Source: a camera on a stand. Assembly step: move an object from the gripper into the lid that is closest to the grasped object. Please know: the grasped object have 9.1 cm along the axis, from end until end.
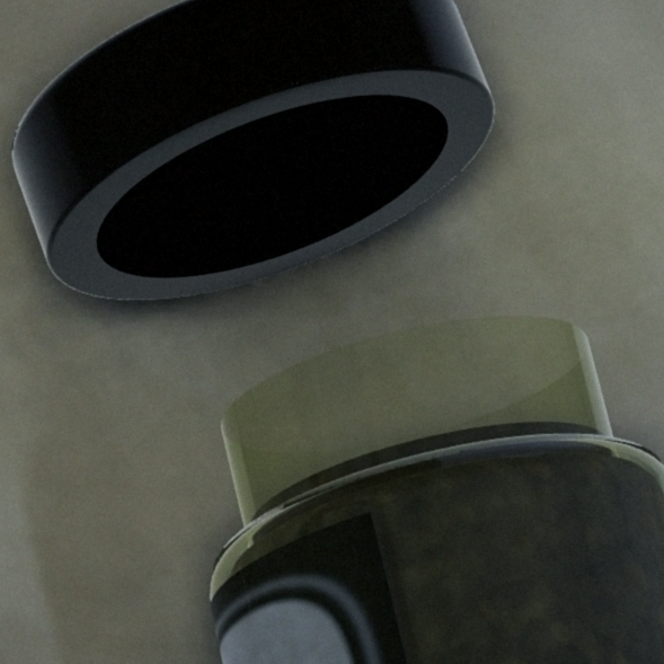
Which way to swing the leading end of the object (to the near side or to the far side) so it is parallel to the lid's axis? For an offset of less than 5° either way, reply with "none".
none

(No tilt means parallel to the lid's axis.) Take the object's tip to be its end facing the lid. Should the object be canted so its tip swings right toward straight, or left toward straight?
Left

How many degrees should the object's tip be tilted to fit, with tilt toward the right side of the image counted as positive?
-6.7°

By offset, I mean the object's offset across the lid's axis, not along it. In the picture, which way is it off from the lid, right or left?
right

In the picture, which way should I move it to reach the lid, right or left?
left

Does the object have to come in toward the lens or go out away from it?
out

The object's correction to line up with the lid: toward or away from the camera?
Away
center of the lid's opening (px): (273,188)
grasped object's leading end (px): (404,385)
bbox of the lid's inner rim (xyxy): [97, 94, 447, 277]
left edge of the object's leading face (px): (222,432)

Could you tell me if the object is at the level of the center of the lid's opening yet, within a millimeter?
no
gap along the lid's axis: 23.8 mm
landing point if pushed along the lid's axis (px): (318,160)
